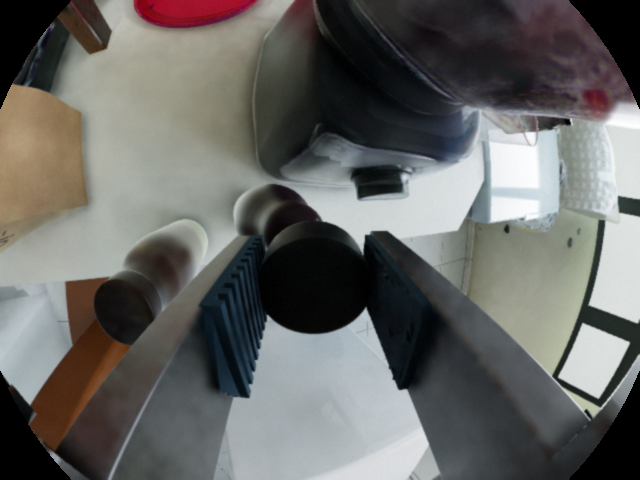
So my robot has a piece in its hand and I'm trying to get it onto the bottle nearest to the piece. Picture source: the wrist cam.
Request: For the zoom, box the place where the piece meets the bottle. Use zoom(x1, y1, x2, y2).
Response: zoom(210, 210, 360, 360)
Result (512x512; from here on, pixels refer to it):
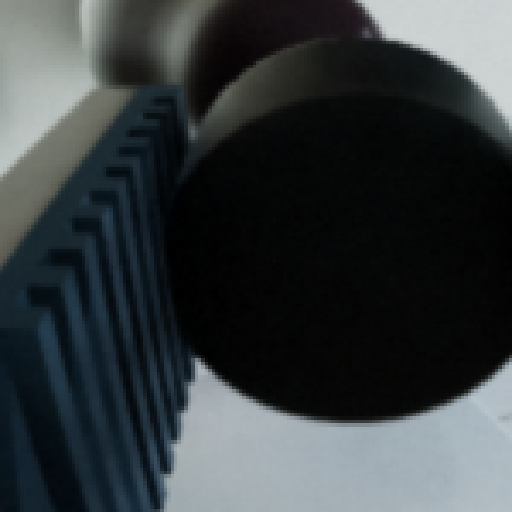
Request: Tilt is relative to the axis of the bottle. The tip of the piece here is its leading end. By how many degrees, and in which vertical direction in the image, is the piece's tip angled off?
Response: 12.2° up
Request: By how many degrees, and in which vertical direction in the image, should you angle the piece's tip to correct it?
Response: 12.2° down
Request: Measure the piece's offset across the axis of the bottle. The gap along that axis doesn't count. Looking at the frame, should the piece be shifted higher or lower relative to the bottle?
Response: Higher
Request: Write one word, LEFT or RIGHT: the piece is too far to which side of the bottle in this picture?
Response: LEFT
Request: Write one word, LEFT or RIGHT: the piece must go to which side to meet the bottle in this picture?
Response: RIGHT
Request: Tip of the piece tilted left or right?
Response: Right
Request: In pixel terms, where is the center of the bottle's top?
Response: [304, 87]
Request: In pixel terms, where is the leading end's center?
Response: [353, 194]
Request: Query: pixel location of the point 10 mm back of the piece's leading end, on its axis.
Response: [356, 253]
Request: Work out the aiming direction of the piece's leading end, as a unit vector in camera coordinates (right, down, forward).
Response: [-0.05, -0.38, 0.92]
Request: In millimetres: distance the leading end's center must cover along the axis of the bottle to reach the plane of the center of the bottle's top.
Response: 23.1 mm
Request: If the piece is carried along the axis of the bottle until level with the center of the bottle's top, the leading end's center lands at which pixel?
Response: [288, 142]
